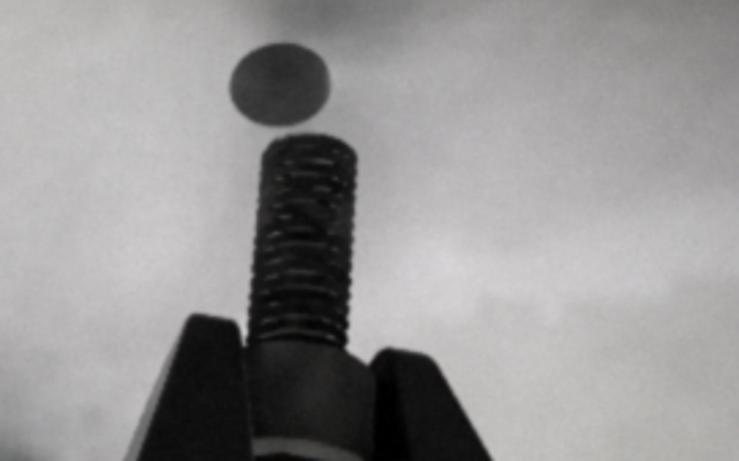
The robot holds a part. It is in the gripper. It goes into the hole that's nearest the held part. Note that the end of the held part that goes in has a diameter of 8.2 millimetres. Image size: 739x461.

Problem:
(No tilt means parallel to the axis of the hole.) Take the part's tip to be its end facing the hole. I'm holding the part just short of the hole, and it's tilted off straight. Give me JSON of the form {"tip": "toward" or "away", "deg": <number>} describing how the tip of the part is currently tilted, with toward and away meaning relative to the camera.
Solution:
{"tip": "toward", "deg": 19}

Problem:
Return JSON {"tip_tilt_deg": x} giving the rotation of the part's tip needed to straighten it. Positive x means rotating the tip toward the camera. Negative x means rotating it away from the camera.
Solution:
{"tip_tilt_deg": -19}

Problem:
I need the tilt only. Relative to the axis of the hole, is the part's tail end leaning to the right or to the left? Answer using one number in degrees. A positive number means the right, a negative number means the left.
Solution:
-8

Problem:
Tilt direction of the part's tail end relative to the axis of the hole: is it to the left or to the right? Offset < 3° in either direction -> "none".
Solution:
Left
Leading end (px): (309, 154)
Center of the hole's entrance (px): (280, 86)
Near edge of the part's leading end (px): (304, 128)
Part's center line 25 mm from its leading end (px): (290, 428)
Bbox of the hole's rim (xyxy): [230, 44, 330, 126]
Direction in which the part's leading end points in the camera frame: [0.09, -0.88, 0.47]
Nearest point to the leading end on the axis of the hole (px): (287, 153)
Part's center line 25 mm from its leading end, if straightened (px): (333, 368)
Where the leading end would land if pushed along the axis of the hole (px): (302, 88)
